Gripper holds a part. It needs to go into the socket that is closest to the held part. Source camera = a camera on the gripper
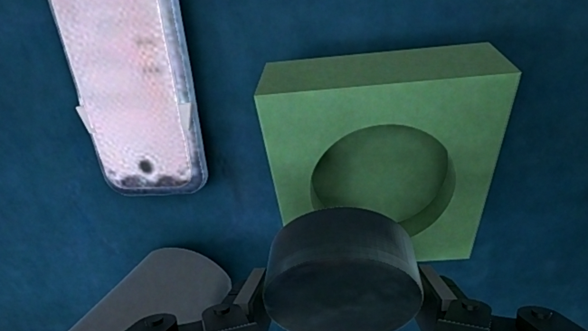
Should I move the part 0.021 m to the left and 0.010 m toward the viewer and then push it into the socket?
Not yet. That move goes the wrong way. Tilt the part's rear end 4° toward the viewer, pivoting on its leading end. Move the part 0.021 m to the right and 0.010 m toward the viewer. Then slide it straight in.

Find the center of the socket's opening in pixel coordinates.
x=381, y=192

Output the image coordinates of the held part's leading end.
x=341, y=258

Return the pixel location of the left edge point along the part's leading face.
x=272, y=265

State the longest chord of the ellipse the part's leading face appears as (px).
143 px

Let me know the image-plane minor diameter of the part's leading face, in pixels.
91 px

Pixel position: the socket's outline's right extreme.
x=456, y=183

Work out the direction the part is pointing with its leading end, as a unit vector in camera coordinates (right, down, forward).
[0.00, -0.75, 0.66]

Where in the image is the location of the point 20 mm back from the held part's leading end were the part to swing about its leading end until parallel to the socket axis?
x=342, y=295

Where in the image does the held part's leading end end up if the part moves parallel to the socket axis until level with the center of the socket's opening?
x=339, y=214

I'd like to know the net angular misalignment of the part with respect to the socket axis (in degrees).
4°
